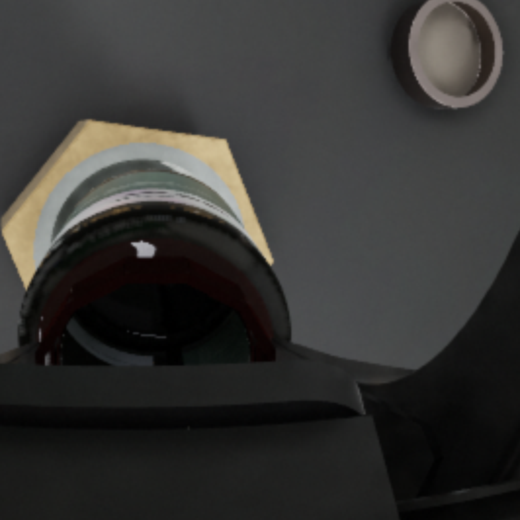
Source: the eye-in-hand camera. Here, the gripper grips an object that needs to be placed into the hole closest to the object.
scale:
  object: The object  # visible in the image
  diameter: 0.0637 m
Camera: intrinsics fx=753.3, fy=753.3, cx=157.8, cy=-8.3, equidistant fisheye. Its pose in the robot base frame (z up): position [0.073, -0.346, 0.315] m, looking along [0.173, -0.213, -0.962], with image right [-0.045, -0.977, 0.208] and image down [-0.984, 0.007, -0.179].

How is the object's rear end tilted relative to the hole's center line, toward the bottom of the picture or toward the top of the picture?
Down
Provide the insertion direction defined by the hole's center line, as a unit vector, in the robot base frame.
[0.00, 0.00, -1.00]
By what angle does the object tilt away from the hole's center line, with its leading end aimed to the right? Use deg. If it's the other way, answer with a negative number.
11
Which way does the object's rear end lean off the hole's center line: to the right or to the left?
Left
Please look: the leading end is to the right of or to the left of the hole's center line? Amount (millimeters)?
1 mm left
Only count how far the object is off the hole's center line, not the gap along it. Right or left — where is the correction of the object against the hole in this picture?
Right
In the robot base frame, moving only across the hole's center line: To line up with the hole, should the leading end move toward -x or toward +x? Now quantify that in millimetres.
1 mm -x
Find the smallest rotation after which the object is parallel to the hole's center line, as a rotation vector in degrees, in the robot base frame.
[11, 3, 0]
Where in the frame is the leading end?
x=152, y=258
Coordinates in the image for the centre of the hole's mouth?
x=142, y=249
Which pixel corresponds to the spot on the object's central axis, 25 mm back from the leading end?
x=152, y=276
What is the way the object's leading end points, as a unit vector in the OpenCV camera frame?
[-0.01, 0.12, 0.99]
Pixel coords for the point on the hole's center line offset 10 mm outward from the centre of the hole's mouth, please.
x=147, y=254
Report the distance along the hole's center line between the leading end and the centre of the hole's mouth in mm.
Can't tell exactly from nearly end-on: probably 11 to 41 mm. A side view would help.
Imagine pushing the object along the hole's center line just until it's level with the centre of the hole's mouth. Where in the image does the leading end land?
x=139, y=248
